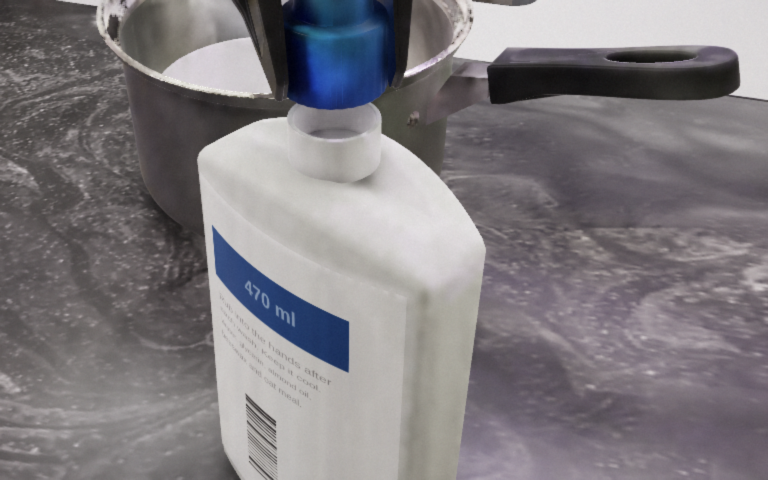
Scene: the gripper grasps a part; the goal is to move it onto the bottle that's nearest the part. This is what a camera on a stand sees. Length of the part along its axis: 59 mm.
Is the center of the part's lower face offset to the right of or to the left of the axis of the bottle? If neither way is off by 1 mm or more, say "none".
none
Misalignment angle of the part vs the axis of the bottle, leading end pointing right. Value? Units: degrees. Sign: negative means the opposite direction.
0.3
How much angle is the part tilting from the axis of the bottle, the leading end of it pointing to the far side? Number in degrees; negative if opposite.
-0.5
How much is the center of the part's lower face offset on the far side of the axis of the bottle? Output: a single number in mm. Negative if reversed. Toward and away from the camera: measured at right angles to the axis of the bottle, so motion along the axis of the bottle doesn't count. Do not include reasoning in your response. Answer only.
5.0
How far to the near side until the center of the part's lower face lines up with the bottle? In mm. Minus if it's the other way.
5.0
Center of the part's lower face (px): x=333, y=84
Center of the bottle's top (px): x=334, y=116
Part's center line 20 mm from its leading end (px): x=332, y=17
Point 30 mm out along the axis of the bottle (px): x=333, y=16
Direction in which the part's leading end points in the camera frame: [-0.02, 0.80, 0.60]
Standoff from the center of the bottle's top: 7.4 mm
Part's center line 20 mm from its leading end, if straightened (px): x=332, y=17
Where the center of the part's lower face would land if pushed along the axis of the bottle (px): x=333, y=107
